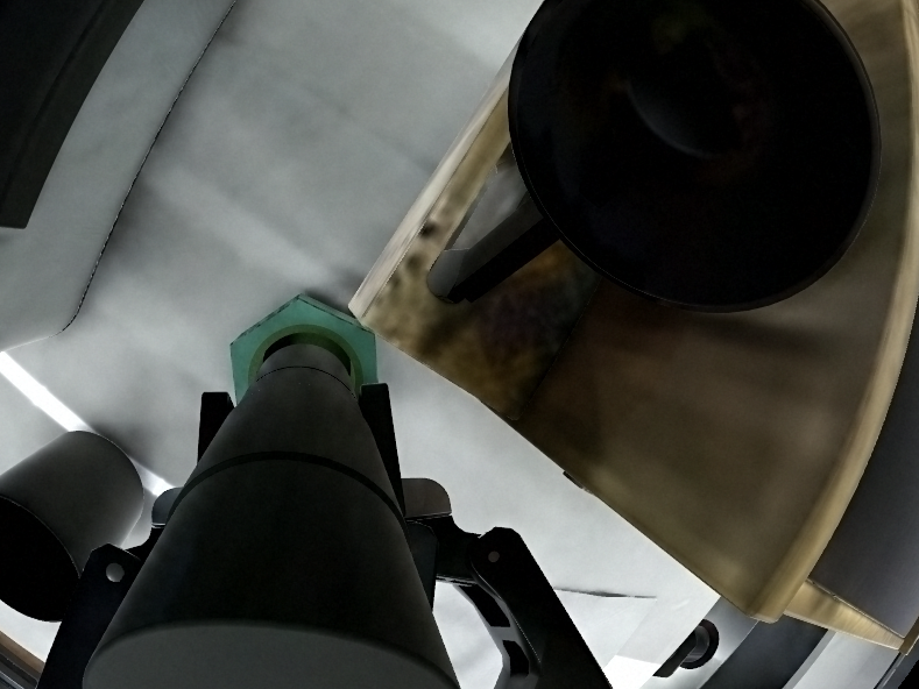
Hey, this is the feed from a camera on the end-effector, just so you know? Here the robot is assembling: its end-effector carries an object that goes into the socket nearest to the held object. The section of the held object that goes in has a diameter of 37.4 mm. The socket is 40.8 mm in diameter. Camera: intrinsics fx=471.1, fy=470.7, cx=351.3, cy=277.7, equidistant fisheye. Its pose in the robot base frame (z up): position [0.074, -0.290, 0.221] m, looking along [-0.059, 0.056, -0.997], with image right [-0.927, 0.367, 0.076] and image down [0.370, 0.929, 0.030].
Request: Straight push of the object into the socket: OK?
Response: Yes. It's lined up and straight, so guide it straight in.

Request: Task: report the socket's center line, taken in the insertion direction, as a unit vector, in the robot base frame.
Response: [0.00, 0.00, -1.00]

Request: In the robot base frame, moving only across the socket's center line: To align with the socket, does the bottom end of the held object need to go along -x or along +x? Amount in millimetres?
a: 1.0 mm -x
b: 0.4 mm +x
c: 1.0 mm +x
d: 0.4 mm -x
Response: a

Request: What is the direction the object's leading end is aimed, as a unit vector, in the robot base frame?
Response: [0.01, 0.03, -1.00]

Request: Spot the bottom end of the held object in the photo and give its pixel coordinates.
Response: [303, 391]

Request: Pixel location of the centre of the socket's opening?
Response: [305, 381]

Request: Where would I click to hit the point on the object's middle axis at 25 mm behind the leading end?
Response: [301, 408]

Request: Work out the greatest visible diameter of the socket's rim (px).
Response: 99

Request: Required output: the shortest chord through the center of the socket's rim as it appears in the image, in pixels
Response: 95

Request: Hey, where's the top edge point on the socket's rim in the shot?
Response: [304, 332]

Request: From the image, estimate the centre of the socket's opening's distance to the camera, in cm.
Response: 19.5 cm

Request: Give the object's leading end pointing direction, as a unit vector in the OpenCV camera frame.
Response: [-0.08, 0.00, 1.00]

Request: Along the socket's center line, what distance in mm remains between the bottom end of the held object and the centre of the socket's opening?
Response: Unclear when looking along the axis: about 8 to 29 mm. A side view would settle it.

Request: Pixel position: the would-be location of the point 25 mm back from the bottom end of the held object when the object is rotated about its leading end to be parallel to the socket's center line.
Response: [301, 410]

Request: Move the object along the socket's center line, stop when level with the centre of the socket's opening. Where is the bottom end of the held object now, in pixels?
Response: [303, 383]
